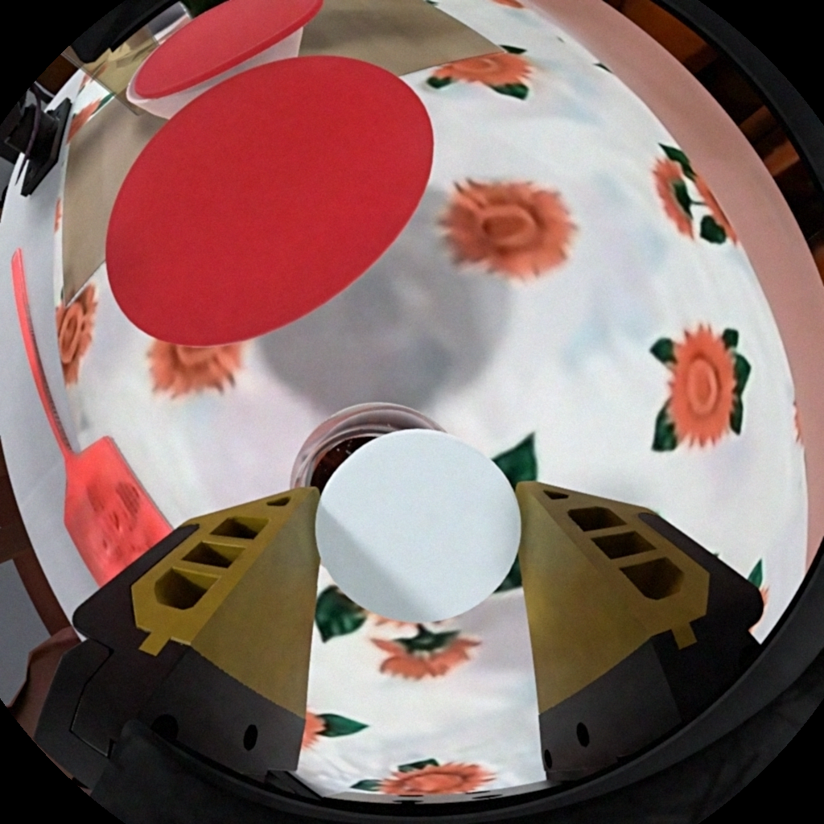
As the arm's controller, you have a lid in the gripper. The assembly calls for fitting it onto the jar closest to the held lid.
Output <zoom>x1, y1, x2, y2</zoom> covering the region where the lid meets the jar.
<zoom>110, 320, 610, 820</zoom>
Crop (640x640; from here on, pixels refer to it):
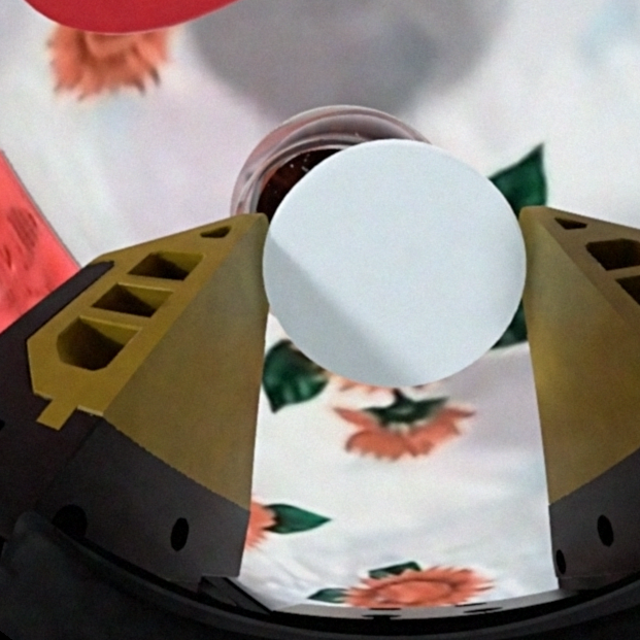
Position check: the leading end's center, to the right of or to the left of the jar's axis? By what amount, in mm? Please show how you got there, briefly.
Leading end at (394, 262), jar at (333, 247)
Gap along the axis ≈ 2.4 mm
Pushed straight on, it lands at (394, 258)
Its miss has a component of 62.4 px right
Scale that way ≈ 4.28 px/mm
Offset = 62.4 / 4.28 = 14.6 mm
Answer: right, 14.6 mm
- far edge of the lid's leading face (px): (369, 363)
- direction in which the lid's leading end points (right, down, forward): [0.01, -0.01, 1.00]
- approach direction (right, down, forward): [0.02, -0.02, 1.00]
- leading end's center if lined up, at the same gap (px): (331, 250)
